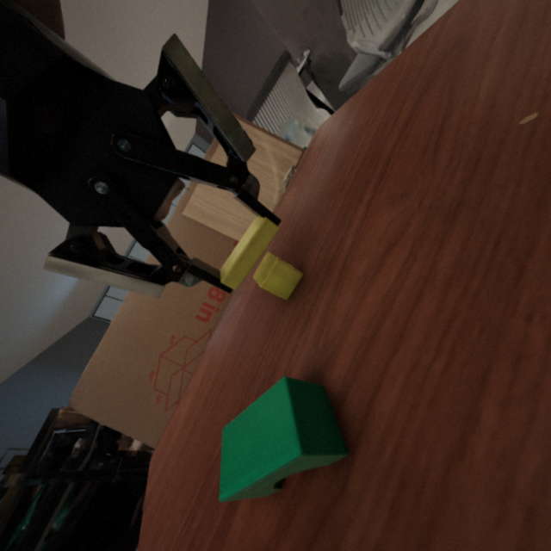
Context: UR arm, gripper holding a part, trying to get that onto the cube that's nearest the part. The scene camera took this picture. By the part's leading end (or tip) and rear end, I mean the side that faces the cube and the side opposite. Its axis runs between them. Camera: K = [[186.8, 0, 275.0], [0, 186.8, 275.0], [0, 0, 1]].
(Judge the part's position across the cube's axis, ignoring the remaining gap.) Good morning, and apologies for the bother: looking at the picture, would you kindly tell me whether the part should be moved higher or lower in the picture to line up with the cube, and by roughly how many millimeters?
Lower, by 5.2 mm

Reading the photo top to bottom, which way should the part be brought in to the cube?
Toward the bottom

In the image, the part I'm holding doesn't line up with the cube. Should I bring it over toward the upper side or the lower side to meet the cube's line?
lower

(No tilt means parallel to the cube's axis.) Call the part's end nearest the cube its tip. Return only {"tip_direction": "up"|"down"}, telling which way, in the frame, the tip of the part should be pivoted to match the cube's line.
{"tip_direction": "up"}

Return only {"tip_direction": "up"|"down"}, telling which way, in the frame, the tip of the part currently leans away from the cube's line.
{"tip_direction": "down"}
